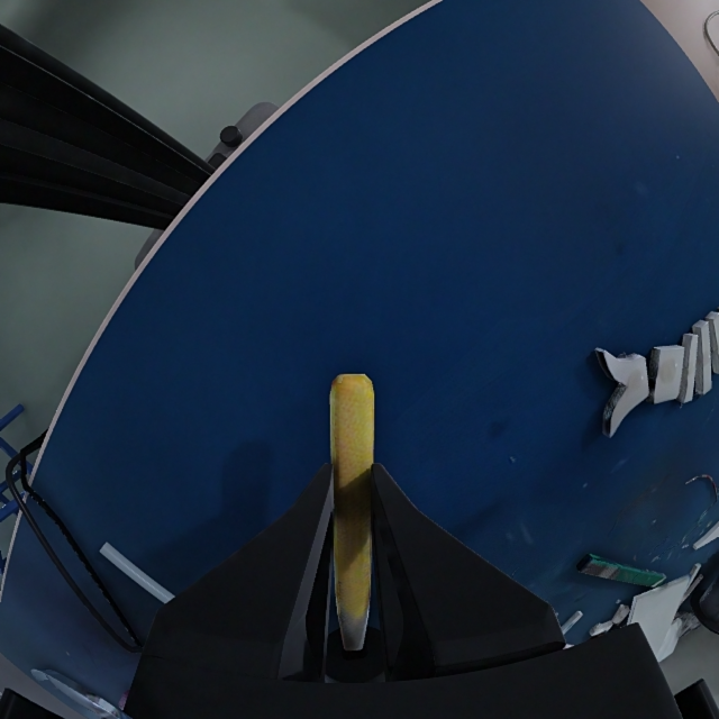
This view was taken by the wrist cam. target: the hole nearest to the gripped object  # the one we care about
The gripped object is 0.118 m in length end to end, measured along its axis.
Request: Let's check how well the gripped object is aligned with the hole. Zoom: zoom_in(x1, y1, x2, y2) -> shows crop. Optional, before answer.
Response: zoom_in(300, 550, 420, 670)
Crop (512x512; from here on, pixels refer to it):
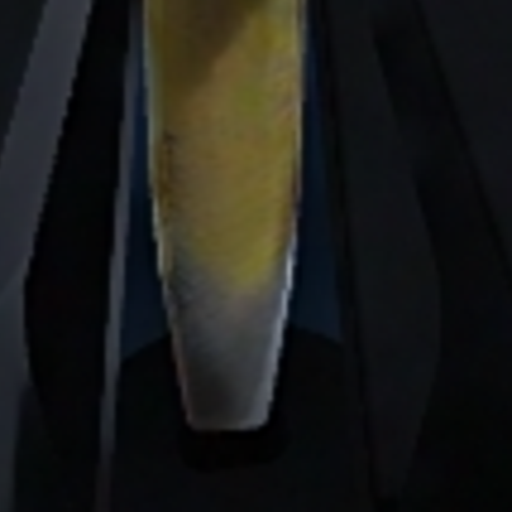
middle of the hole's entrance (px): (232, 438)
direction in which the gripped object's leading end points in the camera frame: [0.00, 0.99, 0.11]
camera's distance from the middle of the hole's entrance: 17.5 cm
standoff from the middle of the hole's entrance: 5.8 mm
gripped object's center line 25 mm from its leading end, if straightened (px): (190, 280)
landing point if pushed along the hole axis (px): (235, 442)
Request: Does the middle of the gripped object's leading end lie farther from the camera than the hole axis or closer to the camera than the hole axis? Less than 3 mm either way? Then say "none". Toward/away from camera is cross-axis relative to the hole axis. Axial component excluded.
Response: none
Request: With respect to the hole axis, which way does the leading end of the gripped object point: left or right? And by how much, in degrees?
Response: 8.3° left
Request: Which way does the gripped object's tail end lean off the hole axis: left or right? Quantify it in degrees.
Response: 8.3° right
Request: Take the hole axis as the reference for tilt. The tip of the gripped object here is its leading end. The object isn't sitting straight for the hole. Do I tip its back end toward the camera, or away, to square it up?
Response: Toward
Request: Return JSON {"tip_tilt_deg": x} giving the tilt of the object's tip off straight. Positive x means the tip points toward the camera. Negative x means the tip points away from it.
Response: {"tip_tilt_deg": 4.9}
